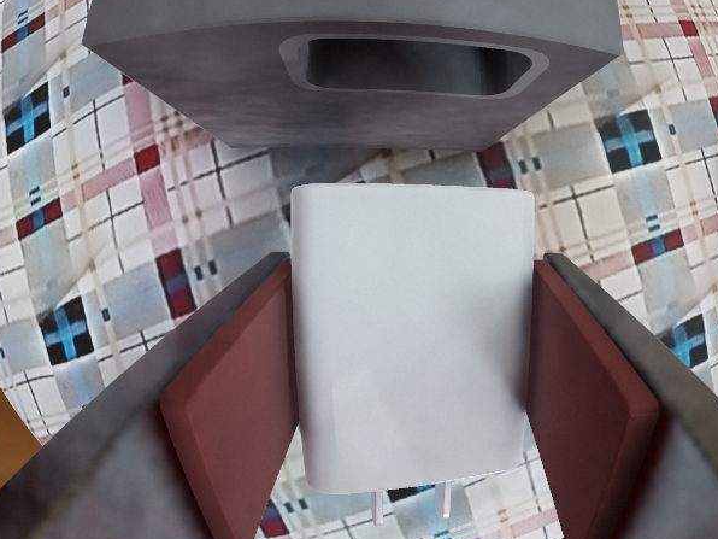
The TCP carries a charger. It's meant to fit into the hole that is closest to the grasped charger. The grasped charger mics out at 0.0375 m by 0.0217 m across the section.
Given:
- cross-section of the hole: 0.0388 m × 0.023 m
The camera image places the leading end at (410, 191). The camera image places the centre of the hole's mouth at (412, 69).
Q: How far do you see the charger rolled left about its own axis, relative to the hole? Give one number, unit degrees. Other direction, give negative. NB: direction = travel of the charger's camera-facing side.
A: -7

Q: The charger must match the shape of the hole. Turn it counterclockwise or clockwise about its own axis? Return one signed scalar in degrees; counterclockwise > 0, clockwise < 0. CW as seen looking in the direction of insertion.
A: 7

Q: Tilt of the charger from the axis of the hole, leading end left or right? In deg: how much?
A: Left, 1°

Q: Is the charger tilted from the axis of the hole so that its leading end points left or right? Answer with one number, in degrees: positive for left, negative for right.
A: 1

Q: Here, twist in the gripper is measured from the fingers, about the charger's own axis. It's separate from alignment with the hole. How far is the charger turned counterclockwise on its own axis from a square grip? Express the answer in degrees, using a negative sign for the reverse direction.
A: -16

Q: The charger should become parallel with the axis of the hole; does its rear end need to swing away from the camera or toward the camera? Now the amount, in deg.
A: Toward, 1°

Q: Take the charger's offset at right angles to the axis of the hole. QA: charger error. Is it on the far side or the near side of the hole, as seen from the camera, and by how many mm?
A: Near side, 2.5 mm

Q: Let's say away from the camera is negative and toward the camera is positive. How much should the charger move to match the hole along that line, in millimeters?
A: -2.5 mm
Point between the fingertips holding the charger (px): (415, 322)
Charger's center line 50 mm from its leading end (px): (410, 475)
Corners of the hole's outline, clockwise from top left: (291, 38), (543, 55), (500, 98), (308, 88)
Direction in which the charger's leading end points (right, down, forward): [0.00, -1.00, -0.09]
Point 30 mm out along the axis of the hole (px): (409, 240)
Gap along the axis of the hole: 22.1 mm
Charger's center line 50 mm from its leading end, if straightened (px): (405, 476)
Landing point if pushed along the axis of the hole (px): (412, 63)
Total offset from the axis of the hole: 2.5 mm
